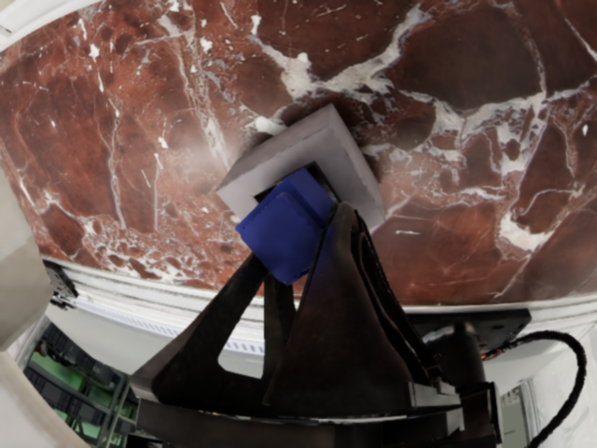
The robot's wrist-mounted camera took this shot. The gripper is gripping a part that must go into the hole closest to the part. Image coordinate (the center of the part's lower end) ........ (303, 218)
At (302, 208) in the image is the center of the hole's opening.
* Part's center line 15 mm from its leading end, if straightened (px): (298, 242)
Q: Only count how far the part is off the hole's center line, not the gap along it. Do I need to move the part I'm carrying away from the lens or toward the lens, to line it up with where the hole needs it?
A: I need to move it away from the lens.
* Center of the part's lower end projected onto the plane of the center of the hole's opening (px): (305, 204)
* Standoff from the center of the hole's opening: 10.7 mm
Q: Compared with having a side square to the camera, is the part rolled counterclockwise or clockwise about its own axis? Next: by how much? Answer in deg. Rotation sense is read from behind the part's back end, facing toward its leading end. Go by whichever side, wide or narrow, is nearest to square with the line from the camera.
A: 7.8° clockwise
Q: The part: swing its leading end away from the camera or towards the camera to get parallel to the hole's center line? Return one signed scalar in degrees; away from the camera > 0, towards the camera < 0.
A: -13.6
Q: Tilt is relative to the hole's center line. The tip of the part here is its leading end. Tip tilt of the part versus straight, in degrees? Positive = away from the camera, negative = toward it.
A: +13.6°
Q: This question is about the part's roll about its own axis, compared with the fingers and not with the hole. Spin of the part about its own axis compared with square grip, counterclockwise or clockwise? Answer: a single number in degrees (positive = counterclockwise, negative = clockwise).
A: 12.8
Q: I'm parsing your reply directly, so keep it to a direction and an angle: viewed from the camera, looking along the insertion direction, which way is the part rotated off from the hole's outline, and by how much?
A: counterclockwise 14.6°
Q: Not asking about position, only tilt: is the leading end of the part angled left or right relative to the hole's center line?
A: Right
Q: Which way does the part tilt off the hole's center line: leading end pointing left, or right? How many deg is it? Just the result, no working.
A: 14.6° right
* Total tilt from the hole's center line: 19.8°
